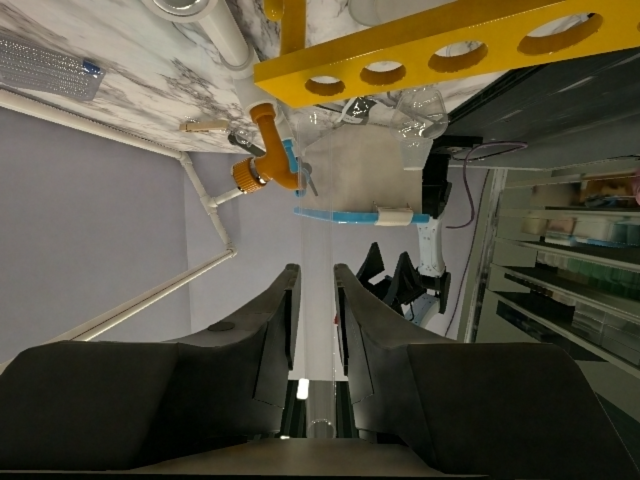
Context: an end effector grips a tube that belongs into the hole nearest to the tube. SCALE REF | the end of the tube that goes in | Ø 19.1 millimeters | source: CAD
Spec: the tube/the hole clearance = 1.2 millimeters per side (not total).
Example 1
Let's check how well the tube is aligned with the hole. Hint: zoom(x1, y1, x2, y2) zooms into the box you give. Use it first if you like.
zoom(250, 50, 450, 250)
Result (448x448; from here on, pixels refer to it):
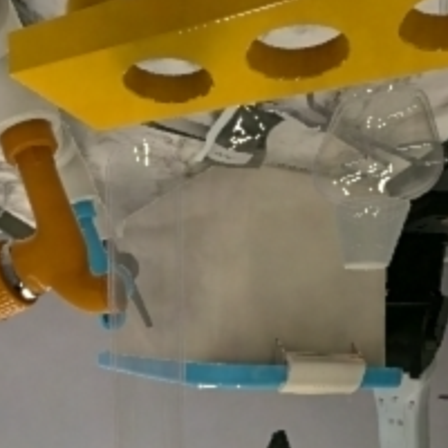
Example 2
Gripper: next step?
Tilt the tube's tail end 4° to the left and 2° further from the camera, pivoting on its leading end. Move the tube 5.8 mm to the right. Then slide it straight in.
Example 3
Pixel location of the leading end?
[142, 138]
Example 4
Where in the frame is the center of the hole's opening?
[168, 82]
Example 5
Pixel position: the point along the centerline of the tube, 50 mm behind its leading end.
[147, 339]
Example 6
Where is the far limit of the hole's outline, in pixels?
[166, 102]
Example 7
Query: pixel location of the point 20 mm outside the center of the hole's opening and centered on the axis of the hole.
[164, 168]
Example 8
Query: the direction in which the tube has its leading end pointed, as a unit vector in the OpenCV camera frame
[-0.02, -0.99, -0.11]
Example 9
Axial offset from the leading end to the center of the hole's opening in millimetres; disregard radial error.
13.0 mm
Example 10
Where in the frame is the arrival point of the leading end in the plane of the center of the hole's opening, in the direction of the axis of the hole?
[144, 82]
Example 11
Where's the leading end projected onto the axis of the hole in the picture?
[165, 138]
